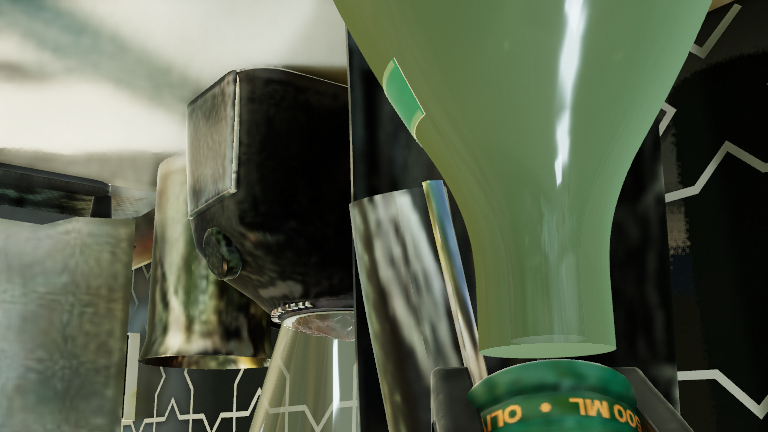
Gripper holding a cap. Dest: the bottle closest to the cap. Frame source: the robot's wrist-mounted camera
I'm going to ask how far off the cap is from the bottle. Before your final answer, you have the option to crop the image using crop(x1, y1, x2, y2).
crop(420, 172, 680, 432)
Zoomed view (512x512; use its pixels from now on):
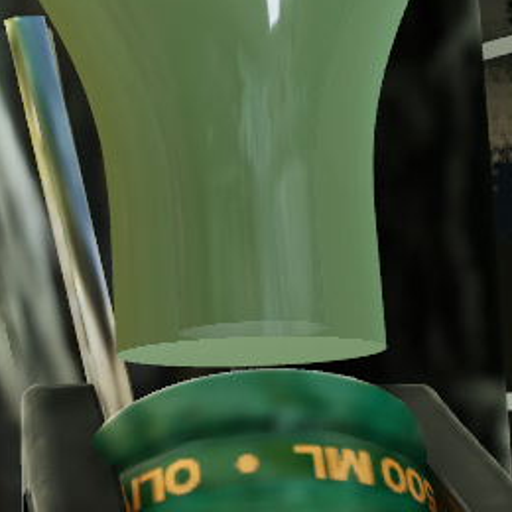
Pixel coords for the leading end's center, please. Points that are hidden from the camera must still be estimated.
(250,441)
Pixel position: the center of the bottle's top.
(249,352)
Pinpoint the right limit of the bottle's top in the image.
(387,348)
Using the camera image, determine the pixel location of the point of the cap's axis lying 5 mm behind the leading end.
(257,491)
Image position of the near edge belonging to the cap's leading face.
(239,363)
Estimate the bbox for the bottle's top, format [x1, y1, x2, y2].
[115, 336, 385, 366]
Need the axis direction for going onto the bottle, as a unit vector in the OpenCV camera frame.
[-0.01, -0.96, 0.27]
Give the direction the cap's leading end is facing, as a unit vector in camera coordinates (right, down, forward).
[-0.01, -0.79, 0.62]
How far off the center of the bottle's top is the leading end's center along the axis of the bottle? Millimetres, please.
8.2 mm
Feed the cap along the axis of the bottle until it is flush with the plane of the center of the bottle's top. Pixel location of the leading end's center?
(244,353)
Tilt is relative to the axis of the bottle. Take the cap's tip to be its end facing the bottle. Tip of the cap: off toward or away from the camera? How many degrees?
Away, 22°
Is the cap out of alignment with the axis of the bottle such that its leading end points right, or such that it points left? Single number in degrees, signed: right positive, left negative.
-4
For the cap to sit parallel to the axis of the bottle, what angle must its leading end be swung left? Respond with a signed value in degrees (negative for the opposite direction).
-4
